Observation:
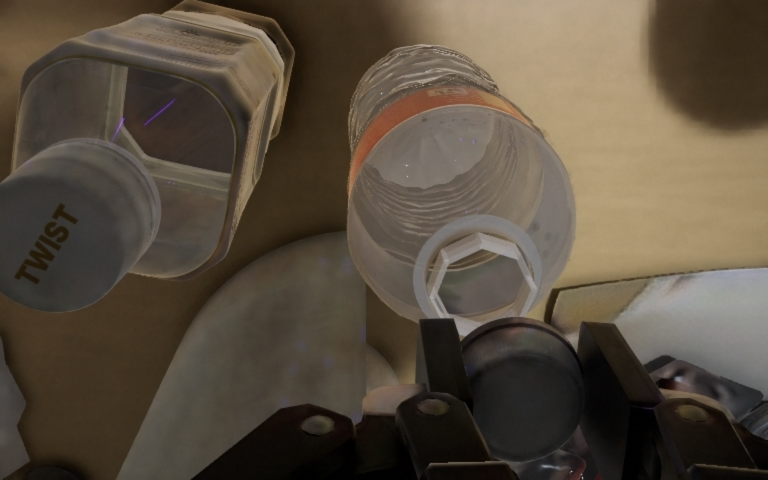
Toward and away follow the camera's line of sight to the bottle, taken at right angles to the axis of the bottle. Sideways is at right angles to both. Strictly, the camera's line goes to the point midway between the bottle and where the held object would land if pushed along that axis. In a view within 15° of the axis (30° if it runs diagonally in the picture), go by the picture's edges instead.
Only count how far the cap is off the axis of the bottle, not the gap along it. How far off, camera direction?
13.6 mm too far from the camera.
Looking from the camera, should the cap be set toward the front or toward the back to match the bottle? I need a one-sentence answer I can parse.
It should be set toward the front.
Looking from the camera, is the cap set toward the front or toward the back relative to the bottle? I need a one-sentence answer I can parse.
It is set toward the back.
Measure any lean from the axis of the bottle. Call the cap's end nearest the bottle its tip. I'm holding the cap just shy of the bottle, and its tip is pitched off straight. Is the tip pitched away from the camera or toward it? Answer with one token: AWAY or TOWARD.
AWAY
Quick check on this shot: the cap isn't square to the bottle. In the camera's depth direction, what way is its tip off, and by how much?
Away from the camera, 2.6°
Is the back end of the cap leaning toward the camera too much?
Yes
